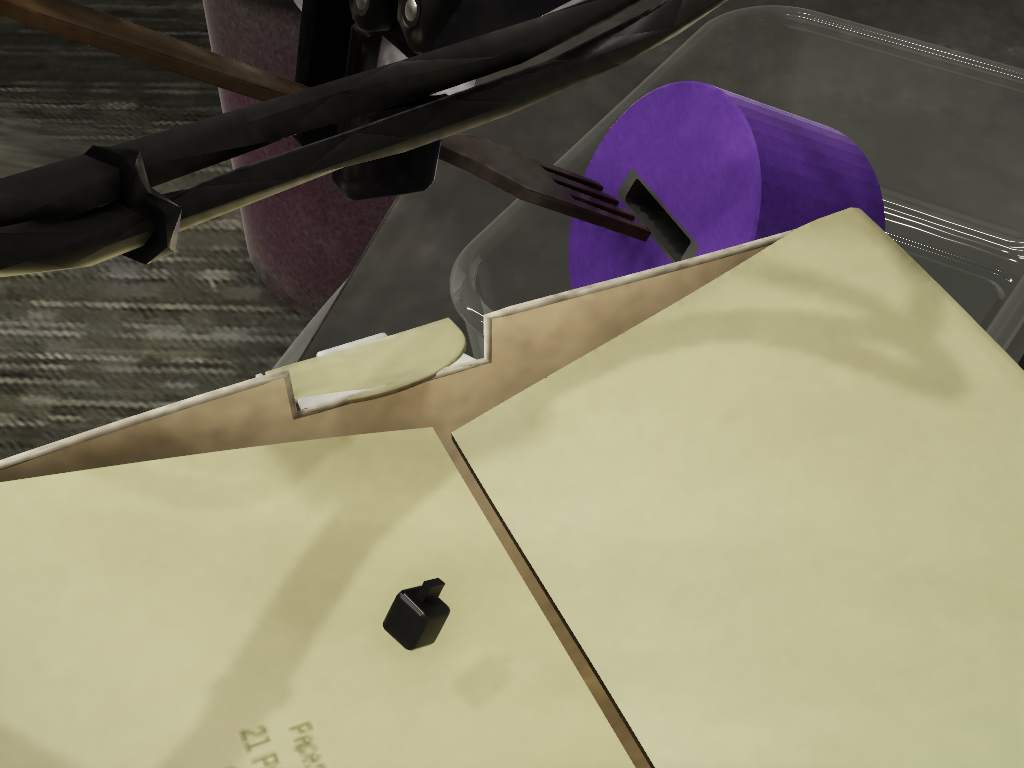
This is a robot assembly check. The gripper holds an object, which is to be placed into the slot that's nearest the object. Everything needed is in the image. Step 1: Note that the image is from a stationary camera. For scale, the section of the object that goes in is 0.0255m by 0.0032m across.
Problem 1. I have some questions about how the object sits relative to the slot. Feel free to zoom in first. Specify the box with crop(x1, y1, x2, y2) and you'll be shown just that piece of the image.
crop(410, 10, 810, 410)
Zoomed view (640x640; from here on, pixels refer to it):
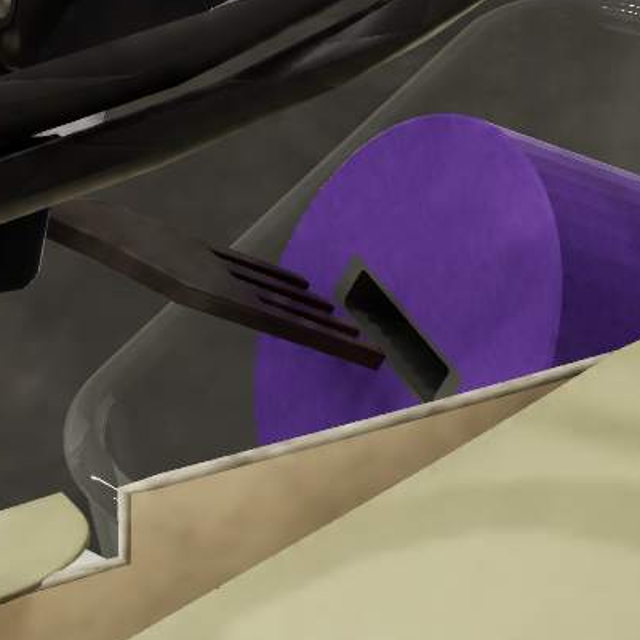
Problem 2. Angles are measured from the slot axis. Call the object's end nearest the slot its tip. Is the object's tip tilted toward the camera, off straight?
No.
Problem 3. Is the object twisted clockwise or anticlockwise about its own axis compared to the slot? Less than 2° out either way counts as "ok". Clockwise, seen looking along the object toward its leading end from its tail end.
Anticlockwise
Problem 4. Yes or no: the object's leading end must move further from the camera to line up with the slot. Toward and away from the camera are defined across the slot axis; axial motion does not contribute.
No
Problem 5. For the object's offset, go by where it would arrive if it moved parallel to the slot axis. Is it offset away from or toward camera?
Away
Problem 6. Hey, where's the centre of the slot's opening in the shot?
[394, 335]
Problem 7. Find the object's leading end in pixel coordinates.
[338, 322]
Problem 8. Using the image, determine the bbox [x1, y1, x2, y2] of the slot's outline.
[342, 267, 450, 406]
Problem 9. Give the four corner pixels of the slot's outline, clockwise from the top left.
[362, 267], [450, 370], [428, 406], [342, 302]
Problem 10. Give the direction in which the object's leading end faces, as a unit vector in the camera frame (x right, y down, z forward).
[0.72, 0.17, 0.67]
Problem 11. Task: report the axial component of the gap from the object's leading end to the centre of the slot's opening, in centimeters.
0.46
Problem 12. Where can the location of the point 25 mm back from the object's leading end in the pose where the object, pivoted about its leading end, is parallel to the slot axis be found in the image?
[210, 286]
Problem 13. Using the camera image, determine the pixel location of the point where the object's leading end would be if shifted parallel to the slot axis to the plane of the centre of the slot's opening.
[361, 328]
